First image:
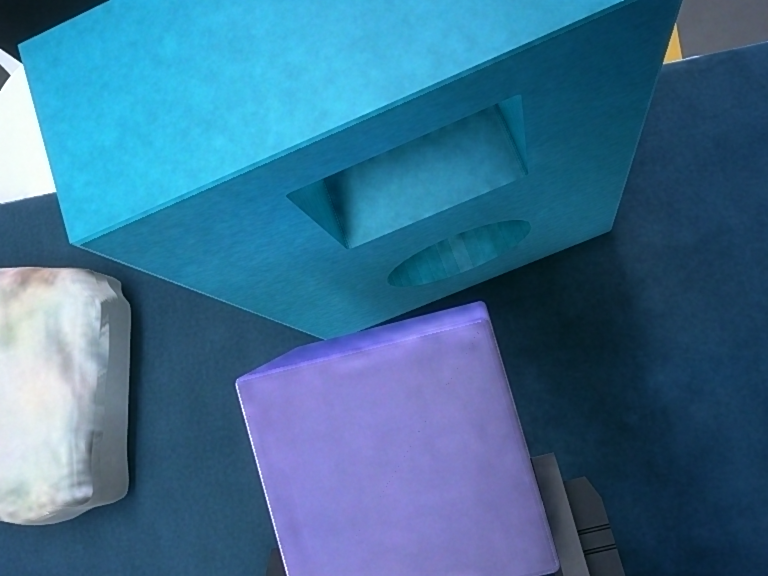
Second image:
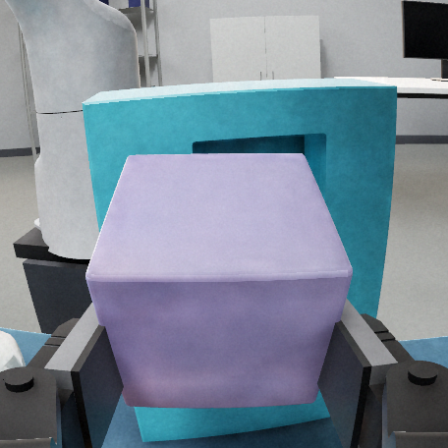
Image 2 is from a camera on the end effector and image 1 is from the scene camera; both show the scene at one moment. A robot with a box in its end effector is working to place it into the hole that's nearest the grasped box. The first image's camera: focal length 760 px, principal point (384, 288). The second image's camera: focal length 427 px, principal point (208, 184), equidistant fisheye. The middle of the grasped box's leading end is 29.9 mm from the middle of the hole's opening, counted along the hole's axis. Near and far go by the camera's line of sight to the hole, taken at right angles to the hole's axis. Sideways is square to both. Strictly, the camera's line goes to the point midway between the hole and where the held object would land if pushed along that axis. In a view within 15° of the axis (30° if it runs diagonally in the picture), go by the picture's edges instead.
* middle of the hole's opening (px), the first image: (420, 183)
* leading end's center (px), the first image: (373, 333)
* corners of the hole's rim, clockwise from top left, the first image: (284, 195), (521, 93), (528, 175), (347, 249)
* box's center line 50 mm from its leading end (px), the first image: (433, 549)
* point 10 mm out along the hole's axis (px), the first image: (435, 221)
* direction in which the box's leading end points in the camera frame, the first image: [-0.26, -0.96, -0.01]
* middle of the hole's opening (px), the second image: (262, 201)
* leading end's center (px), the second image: (216, 223)
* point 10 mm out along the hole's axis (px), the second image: (268, 210)
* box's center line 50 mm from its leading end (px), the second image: (218, 355)
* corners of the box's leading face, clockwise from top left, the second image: (127, 153), (303, 150), (289, 279), (145, 282)
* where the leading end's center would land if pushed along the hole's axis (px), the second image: (206, 193)
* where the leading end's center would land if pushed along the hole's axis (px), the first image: (330, 213)
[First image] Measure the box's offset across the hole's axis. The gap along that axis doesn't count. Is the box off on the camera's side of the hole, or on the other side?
the camera's side
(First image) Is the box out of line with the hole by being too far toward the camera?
Yes
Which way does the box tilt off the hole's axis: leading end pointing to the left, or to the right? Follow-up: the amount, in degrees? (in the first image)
right, 5.3 degrees
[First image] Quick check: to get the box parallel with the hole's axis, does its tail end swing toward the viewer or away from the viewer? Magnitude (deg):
toward, 14.3 degrees
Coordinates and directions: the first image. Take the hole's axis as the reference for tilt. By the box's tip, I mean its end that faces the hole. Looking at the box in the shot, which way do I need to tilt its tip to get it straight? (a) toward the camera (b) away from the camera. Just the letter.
b
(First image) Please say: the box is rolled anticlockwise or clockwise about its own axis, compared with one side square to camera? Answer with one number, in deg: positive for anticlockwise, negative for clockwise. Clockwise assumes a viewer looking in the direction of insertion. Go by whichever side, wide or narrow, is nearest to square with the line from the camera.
9.0
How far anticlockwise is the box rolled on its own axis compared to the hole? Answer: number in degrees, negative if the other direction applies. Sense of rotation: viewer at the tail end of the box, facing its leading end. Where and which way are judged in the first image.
-1.2
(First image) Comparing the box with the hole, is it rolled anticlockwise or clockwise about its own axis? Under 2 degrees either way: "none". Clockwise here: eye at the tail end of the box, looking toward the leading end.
none
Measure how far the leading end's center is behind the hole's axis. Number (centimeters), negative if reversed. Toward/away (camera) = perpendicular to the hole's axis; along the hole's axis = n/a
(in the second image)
-1.3
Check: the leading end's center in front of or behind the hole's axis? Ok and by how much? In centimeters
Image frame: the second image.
in front, 1.3 cm
